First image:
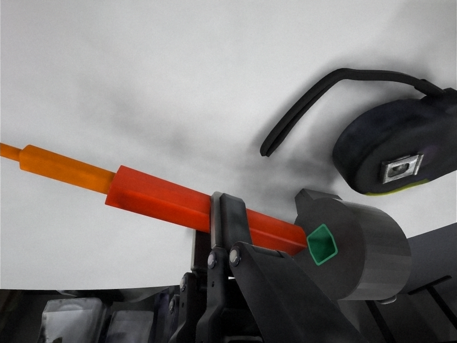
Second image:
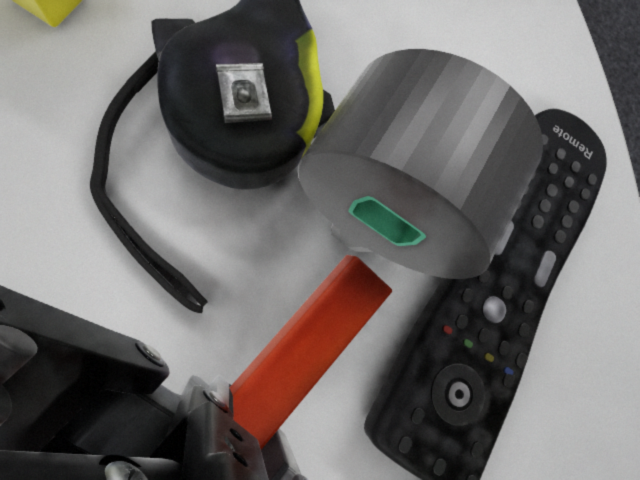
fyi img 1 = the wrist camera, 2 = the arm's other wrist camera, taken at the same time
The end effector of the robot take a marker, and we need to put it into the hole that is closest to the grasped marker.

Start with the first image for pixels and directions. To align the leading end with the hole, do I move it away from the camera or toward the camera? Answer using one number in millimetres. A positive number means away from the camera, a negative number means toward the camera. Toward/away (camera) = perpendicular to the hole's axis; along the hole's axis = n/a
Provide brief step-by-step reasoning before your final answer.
The first image: leading end at (296, 241), hole at (320, 244)
The second image: leading end at (367, 273), hole at (384, 223)
Let g be the gap along the axis, d the offset away from the first image's camera, and s the offset downward in the first image
s ≈ -0.3 mm
In the first image it looks 16.8 mm out along the axis: 0.72 g + 0.69 d = 16.8
In the second image it looks 3.8 mm across the axis (right is positive): 0.71 d + 0.7 s = 3.8
Solving: g = 17.9 mm, d = 5.6 mm
Answer: -5.6
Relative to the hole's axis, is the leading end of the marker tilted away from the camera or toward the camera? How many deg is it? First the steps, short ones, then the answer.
If it were straight, the marker would be seen about 51° from end-on
It's seen about 46° from end-on
Its back end leans 51 - 46 = 5° toward the camera, so its leading end points away from the camera
Answer: 5 degrees away
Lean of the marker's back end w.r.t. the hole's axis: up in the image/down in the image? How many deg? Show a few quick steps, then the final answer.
Leading end at (296, 241)
50 mm back along its center line: (242, 224)
If it were straight, that would be at (237, 235)
The difference has a component of 10.9 px up in the image
At about 1.5 px/mm, that's 10.9 / 1.5 = 7.3 mm
Its back end leans asin(7.3 / 50) = 8° that way, so its leading end points down in the image
Answer: 8 degrees up
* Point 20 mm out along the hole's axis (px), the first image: (299, 242)
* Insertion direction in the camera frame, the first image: [0.93, 0.19, 0.32]
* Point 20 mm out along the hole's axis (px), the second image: (356, 270)
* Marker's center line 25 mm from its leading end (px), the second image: (320, 328)
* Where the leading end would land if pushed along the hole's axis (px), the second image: (391, 232)
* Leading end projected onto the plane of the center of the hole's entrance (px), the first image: (315, 243)
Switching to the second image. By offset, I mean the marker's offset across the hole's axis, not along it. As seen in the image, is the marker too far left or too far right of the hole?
Too far right
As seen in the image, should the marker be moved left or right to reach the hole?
Left
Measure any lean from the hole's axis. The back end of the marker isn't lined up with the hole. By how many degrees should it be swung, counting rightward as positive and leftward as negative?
+10°
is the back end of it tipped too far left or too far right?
left
